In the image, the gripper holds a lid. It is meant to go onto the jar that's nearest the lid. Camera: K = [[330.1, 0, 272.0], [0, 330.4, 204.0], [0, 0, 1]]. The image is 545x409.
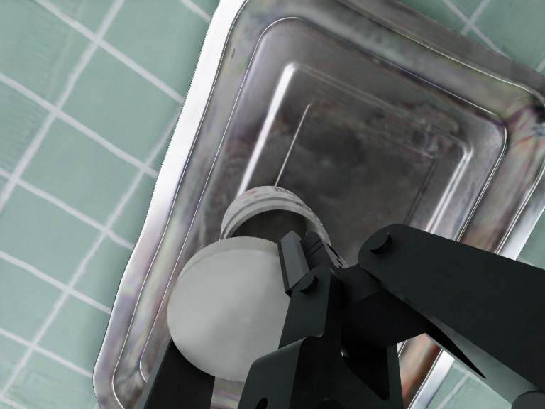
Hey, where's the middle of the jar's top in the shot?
x=277, y=260
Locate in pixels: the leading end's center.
x=244, y=301
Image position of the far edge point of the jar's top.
x=285, y=311
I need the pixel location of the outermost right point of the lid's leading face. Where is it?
x=313, y=290
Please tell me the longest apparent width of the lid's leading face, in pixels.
139
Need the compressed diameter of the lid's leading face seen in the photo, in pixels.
123
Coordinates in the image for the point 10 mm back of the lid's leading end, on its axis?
x=243, y=317
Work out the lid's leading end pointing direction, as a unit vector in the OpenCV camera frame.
[-0.04, -0.27, 0.96]
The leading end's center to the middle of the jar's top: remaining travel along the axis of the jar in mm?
8.9 mm
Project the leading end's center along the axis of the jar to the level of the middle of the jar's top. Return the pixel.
x=244, y=290
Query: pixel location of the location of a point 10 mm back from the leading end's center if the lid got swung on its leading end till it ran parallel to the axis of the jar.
x=245, y=315
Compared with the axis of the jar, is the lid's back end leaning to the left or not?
yes
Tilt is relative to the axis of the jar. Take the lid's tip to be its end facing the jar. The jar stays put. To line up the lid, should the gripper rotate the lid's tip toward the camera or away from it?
Rotate the tip 3° away from the camera.
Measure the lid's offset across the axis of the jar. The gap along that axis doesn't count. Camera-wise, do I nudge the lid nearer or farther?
nearer
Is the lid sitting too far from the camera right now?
Yes
